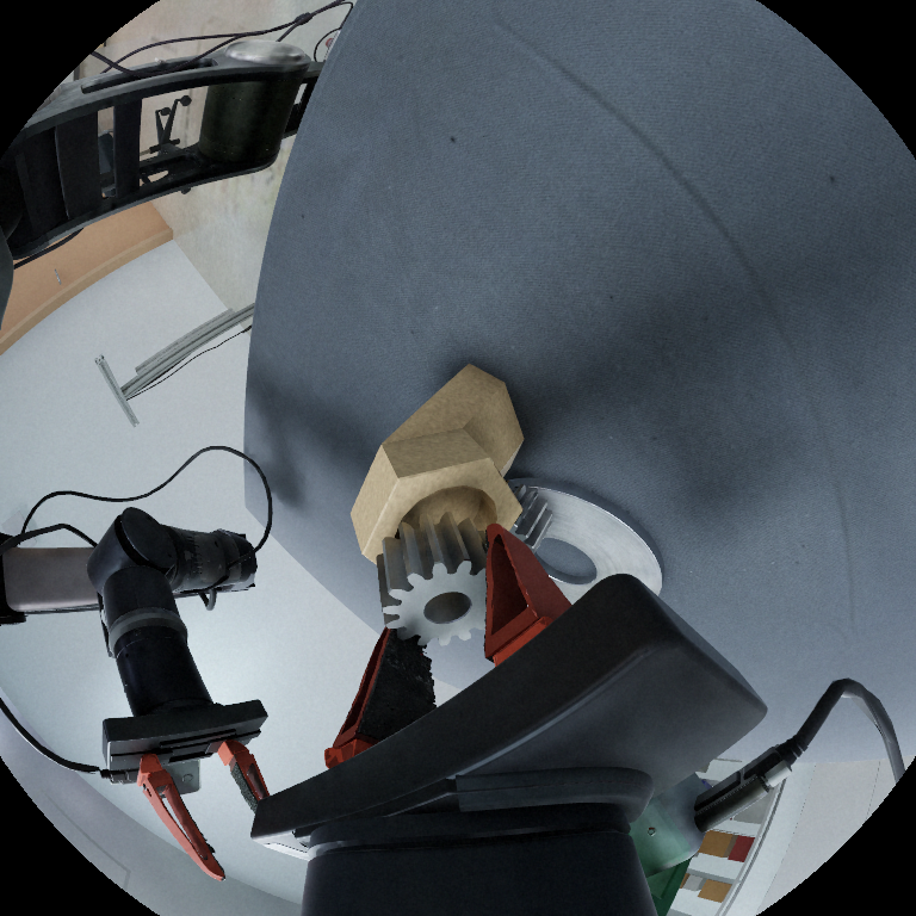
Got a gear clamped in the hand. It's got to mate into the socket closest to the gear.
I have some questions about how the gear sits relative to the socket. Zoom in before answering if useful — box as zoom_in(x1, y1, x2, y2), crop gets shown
zoom_in(270, 450, 560, 740)
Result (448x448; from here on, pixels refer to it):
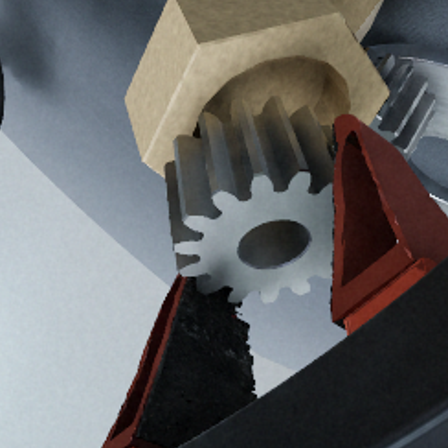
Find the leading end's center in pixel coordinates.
x=252, y=167
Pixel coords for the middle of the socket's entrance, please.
x=274, y=127
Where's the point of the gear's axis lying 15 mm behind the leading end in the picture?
x=264, y=211
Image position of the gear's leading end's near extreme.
x=217, y=103
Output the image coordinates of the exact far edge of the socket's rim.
x=298, y=174
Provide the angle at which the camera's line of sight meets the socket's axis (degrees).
47
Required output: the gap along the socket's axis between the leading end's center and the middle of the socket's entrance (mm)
9.4
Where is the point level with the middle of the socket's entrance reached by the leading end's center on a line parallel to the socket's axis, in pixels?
x=239, y=142
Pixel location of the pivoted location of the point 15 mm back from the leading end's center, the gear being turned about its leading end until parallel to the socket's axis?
x=275, y=212
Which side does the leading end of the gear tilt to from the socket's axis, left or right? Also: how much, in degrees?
8° right
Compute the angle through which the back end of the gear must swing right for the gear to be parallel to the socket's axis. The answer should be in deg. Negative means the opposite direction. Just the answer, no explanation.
8
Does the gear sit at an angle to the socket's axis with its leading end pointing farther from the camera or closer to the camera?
farther
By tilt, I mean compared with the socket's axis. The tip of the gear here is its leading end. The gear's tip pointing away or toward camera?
away
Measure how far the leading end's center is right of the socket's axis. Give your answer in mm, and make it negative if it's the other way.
-9.6
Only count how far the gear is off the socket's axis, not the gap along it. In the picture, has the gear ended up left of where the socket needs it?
Yes
